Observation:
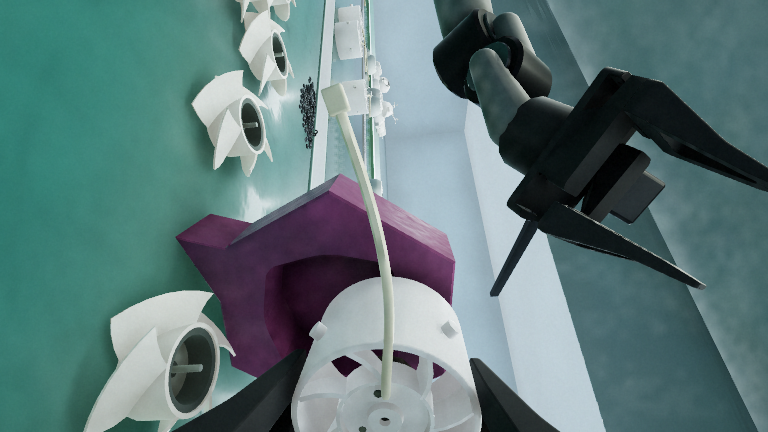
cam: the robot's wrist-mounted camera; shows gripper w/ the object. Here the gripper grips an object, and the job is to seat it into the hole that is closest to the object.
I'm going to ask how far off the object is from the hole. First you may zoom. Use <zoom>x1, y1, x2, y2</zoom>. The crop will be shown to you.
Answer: <zoom>220, 2, 650, 432</zoom>
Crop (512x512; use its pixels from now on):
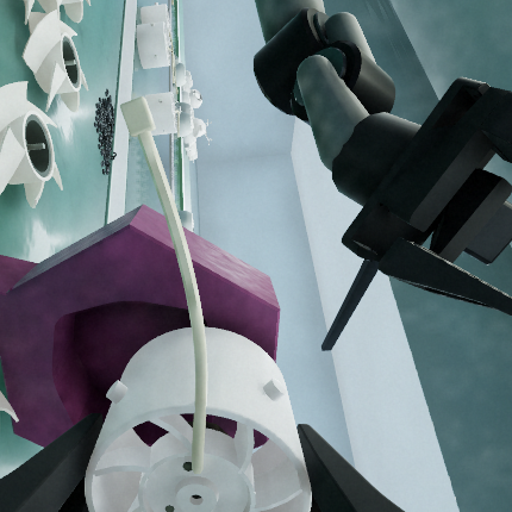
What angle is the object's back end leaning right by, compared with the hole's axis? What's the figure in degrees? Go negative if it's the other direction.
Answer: -1
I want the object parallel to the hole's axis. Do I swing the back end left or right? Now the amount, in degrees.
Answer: Right, 1 degree
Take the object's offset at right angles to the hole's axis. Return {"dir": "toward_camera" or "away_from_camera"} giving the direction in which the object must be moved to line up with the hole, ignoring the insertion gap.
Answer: {"dir": "toward_camera"}
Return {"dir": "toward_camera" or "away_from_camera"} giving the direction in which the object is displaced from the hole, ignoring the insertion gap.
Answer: {"dir": "away_from_camera"}
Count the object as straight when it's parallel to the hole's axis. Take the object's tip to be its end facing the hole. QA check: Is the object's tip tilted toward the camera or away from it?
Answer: The tip is tilted 2° away from the camera.
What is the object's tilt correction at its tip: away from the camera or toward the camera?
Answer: The tip needs 2° toward the camera.
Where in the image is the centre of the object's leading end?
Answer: (202, 402)
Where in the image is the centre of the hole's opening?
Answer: (136, 377)
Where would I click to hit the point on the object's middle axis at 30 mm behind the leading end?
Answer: (197, 488)
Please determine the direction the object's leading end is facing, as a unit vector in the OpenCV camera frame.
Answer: [0.06, -0.31, 0.95]
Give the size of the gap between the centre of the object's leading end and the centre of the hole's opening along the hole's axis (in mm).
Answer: 5 mm
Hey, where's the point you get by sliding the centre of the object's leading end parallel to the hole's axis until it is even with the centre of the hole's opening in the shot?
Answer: (202, 390)
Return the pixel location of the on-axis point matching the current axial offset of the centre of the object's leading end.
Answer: (133, 388)
